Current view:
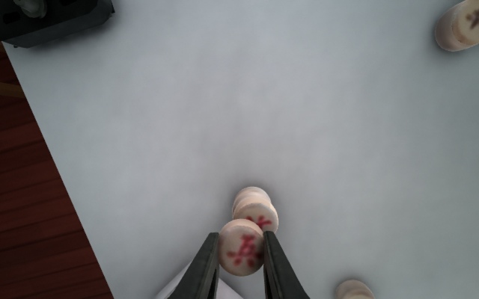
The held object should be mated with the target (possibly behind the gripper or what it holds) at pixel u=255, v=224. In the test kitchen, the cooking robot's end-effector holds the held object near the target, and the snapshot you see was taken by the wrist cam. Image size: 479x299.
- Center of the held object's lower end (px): (241, 241)
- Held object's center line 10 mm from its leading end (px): (241, 251)
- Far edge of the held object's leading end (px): (242, 265)
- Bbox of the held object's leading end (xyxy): [218, 218, 264, 265]
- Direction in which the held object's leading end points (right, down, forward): [0.03, 0.03, 1.00]
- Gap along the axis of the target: 4 mm
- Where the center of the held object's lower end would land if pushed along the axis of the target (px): (241, 237)
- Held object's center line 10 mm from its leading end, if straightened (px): (241, 254)
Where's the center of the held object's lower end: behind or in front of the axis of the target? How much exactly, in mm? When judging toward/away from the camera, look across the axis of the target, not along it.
Behind, 8 mm
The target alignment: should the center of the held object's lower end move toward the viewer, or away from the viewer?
Toward
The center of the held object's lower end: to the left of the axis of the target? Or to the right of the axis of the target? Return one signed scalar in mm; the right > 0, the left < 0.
-9
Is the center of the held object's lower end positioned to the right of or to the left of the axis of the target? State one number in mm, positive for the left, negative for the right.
9
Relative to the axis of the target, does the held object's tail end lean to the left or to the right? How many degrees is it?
0°
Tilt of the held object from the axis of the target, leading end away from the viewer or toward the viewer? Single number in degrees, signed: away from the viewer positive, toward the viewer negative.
10
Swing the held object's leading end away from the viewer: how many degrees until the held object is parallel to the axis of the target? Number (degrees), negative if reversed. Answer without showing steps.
-10
